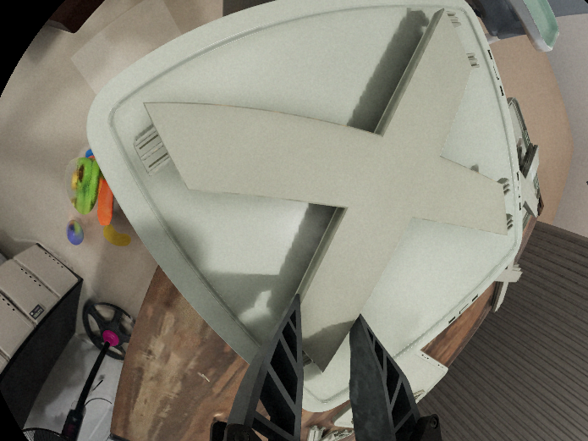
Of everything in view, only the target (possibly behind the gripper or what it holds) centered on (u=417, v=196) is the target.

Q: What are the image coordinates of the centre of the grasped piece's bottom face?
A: (387, 177)
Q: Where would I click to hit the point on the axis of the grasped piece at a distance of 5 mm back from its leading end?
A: (393, 177)
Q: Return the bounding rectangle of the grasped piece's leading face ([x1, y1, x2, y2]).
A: [129, 13, 505, 371]
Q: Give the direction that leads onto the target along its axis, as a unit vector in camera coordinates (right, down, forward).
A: [-0.35, -0.30, 0.89]
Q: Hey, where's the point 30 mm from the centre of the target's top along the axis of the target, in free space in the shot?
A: (459, 207)
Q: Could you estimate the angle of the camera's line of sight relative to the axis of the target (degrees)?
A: 43 degrees
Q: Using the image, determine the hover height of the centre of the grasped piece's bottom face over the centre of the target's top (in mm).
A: 9 mm
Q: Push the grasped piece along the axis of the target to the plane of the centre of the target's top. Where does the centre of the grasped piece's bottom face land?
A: (377, 175)
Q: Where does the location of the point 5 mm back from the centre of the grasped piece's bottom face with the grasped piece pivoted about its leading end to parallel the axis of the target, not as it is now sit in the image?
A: (394, 177)
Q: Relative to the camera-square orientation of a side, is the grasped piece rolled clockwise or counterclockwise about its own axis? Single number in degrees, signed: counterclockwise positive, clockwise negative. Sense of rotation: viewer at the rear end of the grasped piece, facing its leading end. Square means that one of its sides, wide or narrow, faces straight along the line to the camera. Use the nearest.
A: 31
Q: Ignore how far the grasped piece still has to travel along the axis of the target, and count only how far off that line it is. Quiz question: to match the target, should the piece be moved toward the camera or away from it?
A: Away from it
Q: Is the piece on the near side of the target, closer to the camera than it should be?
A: Yes
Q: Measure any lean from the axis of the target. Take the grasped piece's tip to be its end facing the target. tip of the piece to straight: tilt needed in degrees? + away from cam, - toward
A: -3°
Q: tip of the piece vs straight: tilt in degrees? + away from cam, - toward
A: +3°
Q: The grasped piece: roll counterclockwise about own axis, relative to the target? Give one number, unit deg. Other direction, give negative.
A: 0
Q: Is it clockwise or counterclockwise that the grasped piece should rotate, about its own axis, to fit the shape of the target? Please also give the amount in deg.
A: 0 degrees
